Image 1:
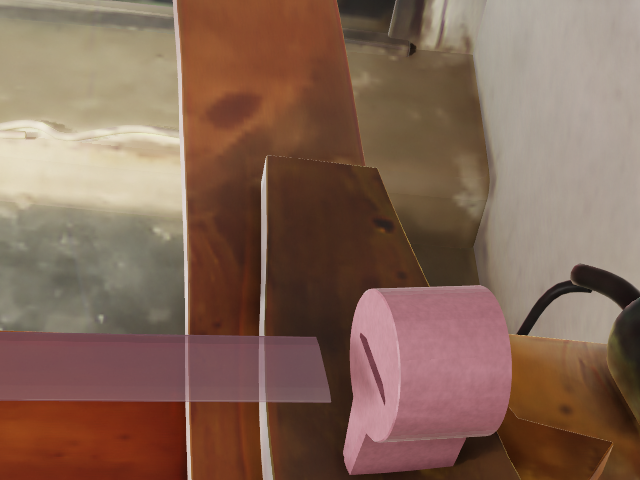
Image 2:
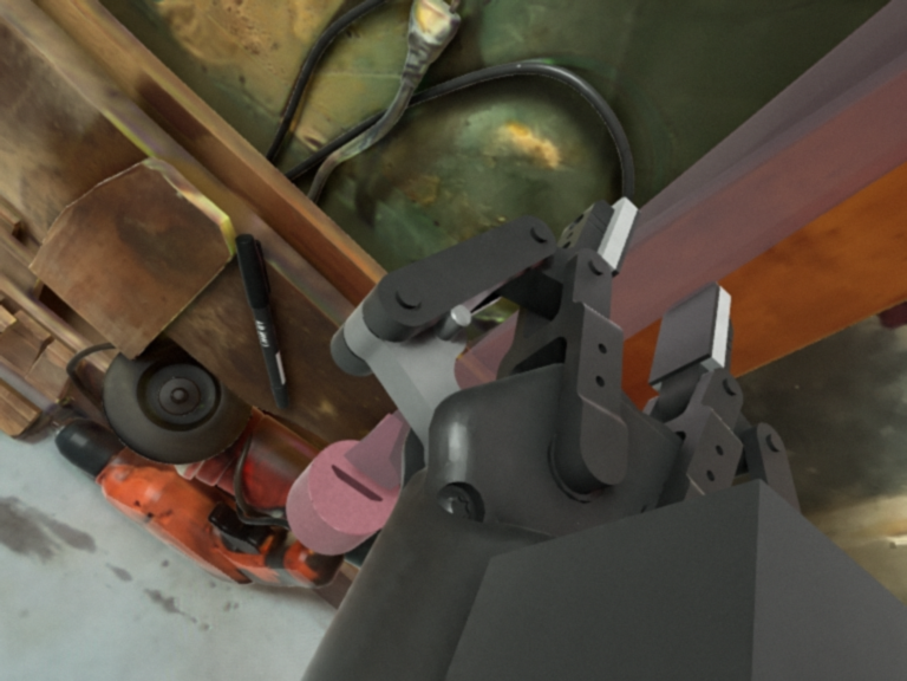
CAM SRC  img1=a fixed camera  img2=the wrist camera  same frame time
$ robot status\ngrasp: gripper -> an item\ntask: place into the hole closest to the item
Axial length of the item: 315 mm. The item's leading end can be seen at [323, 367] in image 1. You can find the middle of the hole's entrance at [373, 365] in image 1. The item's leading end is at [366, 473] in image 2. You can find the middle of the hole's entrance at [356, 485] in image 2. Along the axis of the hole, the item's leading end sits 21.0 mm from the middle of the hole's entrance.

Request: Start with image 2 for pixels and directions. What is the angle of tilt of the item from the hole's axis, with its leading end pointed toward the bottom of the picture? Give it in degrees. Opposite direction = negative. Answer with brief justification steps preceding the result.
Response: Leading end at [366, 473]
50 mm back along its center line: [407, 443]
If it were straight, that would be at [402, 439]
The difference has a component of 3.1 px toward the bottom of the picture
At about 1.71 px/mm, that's 3.1 / 1.71 = 1.8 mm
Its rear end leans asin(1.8 / 50) = 2° that way, so its leading end points toward the top of the picture
Final answer: -2

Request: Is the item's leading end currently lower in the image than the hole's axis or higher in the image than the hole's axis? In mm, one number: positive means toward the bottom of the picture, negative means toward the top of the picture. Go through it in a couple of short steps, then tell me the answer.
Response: Leading end at [366, 473], hole at [356, 485]
Gap along the axis ≈ 21.0 mm
Pushed straight in, it lands at [353, 485]
Its miss has a component of 1.0 px toward the bottom of the picture
Scale that way ≈ 1.55 px/mm
Offset = 1.0 / 1.55 = 0.6 mm
Final answer: +0.6

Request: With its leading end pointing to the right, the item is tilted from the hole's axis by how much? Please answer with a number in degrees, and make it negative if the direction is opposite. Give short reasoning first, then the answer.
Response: Leading end at [366, 473]
50 mm back along its center line: [407, 443]
If it were straight, that would be at [402, 439]
The difference has a component of 5.0 px to the right
At about 1.76 px/mm, that's 5.0 / 1.76 = 2.8 mm
Its rear end leans asin(2.8 / 50) = 3° that way, so its leading end points to the left
Final answer: -3
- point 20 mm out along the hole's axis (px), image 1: [324, 367]
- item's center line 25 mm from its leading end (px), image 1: [260, 367]
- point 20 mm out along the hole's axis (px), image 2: [368, 473]
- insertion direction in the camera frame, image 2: [-0.49, 0.52, 0.70]
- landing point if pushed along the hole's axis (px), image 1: [374, 365]

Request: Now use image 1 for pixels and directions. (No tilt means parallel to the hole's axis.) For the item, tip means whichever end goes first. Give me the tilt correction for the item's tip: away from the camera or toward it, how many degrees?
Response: Away from the camera, 2°

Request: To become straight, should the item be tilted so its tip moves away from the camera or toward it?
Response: It should be tilted so its tip moves away from the camera.
